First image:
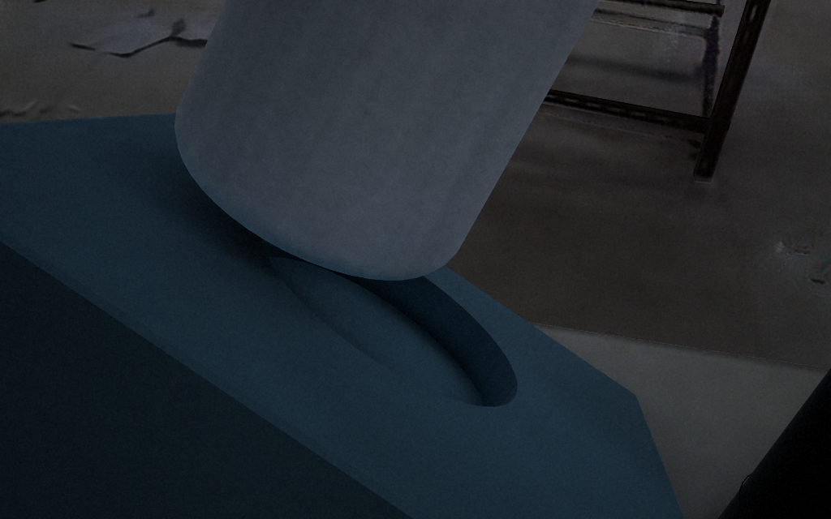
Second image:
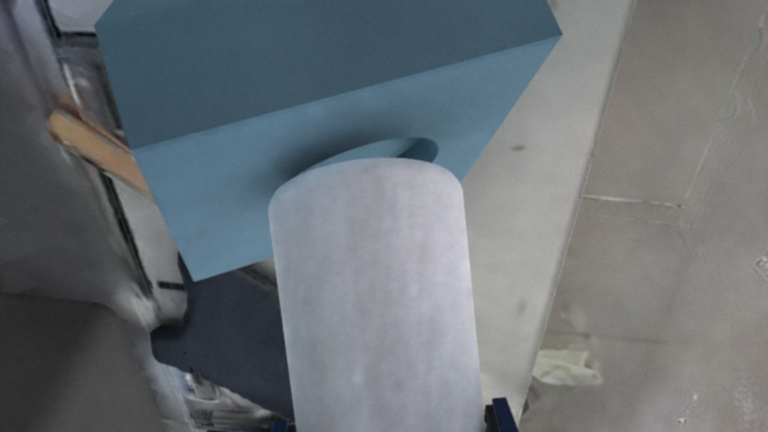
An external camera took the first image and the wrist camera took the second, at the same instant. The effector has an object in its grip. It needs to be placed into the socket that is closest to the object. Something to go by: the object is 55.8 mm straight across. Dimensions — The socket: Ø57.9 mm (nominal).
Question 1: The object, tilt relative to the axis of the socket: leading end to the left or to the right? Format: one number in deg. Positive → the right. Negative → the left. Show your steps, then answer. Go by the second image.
Leading end at (364, 191)
50 mm back along its center line: (384, 364)
If it were straight, that would be at (426, 355)
The difference has a component of 42.2 px to the left
At about 3.7 px/mm, that's 42.2 / 3.7 = 11.4 mm
Its tail end leans asin(11.4 / 50) = 13° that way, so its leading end points to the right
=> +13
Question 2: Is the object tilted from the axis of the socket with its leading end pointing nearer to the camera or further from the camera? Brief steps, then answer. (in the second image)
If it were straight, the object would be seen about 74° from end-on
It's seen about 69° from end-on
Its tail end leans 74 - 69 = 5° nearer to the camera, so its leading end points further from the camera
=> Further
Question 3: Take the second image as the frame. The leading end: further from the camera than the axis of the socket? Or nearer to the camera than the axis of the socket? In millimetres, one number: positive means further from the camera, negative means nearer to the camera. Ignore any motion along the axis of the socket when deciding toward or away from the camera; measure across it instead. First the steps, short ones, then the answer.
The second image: leading end at (364, 191), socket at (355, 180)
The first image: leading end at (318, 187), socket at (394, 303)
Let g be the gap along the axis, d the offset away from the second image's camera, and s the offset to the right in the second image
s ≈ 1.5 mm
In the second image it looks 3.9 mm out along the axis: 0.95 g + 0.3 d = 3.9
In the first image it looks -23.9 mm across the axis (right is positive): 0.97 d - 0.25 s = -23.9
Solving: g = 11.8 mm, d = -24.3 mm
=> -24.3
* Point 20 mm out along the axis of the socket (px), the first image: (452, 220)
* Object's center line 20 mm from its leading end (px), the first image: (365, 96)
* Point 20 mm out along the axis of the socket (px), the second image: (376, 236)
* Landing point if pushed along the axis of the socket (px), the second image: (351, 155)
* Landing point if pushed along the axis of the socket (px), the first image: (286, 238)
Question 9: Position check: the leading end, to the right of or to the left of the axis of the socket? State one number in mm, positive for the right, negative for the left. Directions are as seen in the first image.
-24.2
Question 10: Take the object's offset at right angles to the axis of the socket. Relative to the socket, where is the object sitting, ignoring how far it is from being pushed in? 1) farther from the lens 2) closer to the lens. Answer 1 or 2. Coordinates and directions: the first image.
2
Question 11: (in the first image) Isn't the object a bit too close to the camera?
Yes
